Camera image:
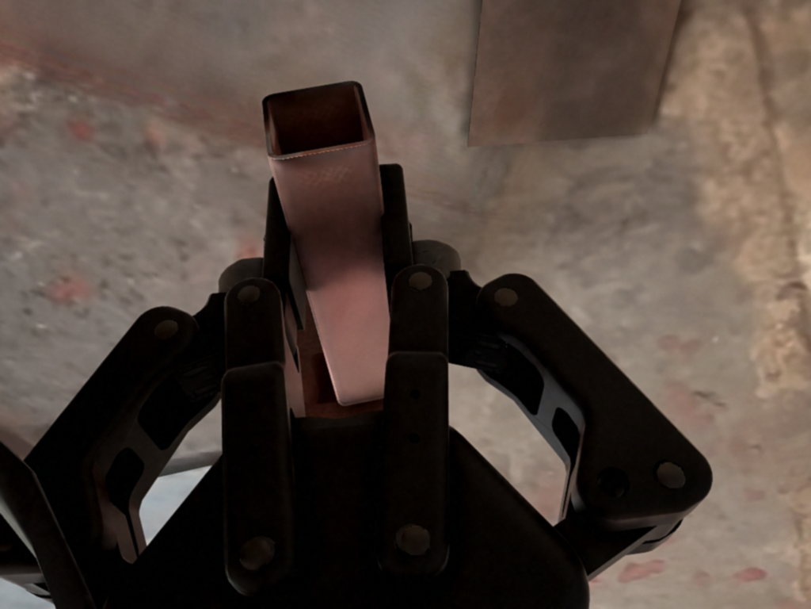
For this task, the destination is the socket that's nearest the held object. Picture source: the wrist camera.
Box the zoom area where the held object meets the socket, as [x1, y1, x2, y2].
[140, 40, 580, 480]
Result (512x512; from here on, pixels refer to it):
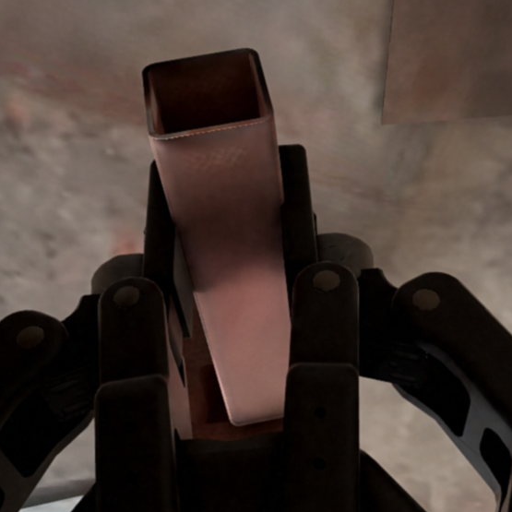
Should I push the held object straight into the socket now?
Not yet. Tilt the held object's rear end 16° farther from the camera, pivoting on its leading end. Roll it 10° clockwise, as seen from its rear end. Shift the held object 9 mm left and 6 mm farther from the camera. Then push it straight in.
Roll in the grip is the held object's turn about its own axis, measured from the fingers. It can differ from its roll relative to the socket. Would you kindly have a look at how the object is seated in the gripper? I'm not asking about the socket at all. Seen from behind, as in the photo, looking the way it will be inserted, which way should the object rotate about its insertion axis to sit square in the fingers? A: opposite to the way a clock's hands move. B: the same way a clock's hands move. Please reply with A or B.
B
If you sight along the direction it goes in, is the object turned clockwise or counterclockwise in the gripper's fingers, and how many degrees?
Counterclockwise, 7 degrees
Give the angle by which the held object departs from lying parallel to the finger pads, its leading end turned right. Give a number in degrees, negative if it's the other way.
+1
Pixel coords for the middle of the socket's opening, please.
[236, 390]
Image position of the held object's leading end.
[264, 385]
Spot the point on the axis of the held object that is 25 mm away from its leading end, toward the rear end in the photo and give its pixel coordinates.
[254, 337]
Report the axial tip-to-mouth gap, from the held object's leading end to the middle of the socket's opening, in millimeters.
5
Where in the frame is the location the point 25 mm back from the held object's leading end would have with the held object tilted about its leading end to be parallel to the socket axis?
[252, 320]
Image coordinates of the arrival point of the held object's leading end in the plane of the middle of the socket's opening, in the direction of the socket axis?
[266, 396]
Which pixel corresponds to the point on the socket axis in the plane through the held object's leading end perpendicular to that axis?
[233, 378]
